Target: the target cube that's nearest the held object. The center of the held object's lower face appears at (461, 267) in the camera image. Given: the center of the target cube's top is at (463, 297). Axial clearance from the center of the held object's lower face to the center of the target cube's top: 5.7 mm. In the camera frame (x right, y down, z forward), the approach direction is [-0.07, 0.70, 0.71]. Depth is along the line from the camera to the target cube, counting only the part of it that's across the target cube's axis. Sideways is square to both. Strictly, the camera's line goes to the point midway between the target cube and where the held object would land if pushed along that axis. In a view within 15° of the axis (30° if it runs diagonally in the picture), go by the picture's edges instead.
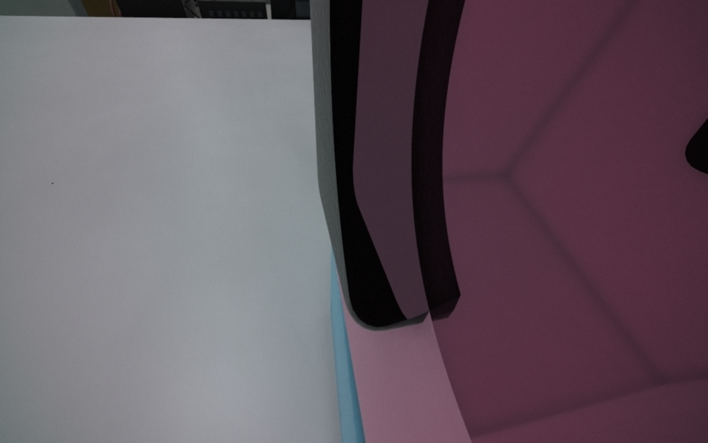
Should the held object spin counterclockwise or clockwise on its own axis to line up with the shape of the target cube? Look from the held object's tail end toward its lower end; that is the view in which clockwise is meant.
clockwise
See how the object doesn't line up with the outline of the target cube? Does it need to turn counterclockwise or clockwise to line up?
clockwise
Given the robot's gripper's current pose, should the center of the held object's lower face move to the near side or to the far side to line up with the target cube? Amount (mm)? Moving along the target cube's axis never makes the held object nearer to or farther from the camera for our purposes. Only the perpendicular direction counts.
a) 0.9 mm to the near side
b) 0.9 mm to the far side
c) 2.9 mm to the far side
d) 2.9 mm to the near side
d
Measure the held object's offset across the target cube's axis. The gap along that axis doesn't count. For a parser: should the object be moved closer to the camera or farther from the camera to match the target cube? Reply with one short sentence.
It should be moved closer to the camera.
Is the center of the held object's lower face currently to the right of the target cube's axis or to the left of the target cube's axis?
left
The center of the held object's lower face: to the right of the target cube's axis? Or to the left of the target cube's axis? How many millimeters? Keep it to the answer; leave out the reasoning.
left, 4.0 mm
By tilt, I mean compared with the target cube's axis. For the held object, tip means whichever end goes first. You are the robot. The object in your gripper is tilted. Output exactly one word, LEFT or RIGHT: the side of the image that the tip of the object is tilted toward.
LEFT
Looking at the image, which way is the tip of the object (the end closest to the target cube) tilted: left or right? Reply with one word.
left
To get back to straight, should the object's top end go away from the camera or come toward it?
Away
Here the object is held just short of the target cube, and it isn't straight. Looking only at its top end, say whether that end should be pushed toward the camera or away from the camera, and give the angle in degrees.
Away from the camera, 3.3°
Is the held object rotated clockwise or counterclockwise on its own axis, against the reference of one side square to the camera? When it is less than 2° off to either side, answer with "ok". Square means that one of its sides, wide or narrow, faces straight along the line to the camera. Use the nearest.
clockwise
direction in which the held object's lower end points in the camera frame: [-0.11, 0.61, 0.78]
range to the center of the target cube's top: 7.4 cm
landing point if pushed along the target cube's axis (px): (453, 279)
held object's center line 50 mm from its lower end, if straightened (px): (622, 4)
